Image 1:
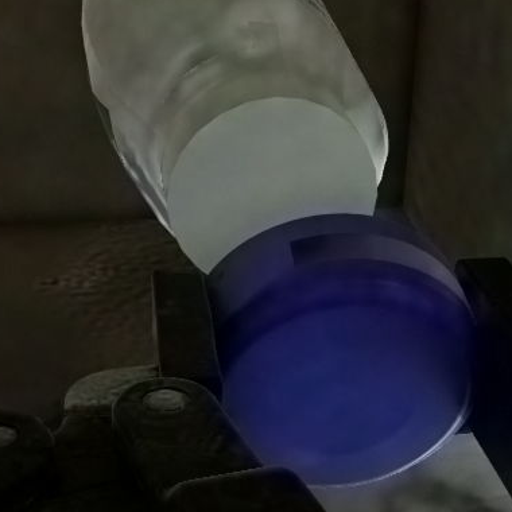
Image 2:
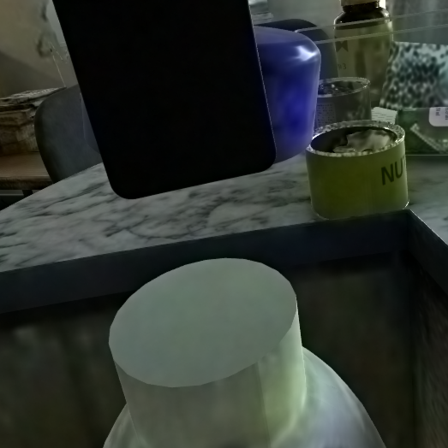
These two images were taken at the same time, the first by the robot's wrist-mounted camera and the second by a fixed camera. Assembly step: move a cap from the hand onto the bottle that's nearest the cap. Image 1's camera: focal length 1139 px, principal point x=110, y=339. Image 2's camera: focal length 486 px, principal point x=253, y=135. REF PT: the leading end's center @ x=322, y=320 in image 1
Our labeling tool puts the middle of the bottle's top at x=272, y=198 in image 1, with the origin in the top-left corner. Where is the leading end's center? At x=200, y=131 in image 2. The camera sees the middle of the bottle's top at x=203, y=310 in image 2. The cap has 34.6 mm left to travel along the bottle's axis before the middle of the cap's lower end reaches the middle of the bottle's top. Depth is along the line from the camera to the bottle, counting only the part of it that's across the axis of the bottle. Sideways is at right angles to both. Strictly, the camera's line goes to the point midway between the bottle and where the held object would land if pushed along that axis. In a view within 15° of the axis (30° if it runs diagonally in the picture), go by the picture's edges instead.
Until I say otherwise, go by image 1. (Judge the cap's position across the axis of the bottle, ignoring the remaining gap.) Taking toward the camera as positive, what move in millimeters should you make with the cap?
6.3 mm

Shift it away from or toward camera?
Toward

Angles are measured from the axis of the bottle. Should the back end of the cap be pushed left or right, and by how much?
Right, 5°

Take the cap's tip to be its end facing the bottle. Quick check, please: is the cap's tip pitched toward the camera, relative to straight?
Yes
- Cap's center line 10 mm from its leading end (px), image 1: x=333, y=365
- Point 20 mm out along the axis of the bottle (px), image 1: x=290, y=245
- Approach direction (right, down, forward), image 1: [-0.02, -0.48, 0.88]
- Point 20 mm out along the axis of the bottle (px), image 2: x=183, y=217
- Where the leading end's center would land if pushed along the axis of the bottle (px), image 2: x=232, y=297
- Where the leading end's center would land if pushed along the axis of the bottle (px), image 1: x=285, y=229

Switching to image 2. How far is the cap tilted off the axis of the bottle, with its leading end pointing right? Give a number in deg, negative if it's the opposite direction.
-11

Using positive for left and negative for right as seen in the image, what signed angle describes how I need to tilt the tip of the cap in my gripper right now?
-11°
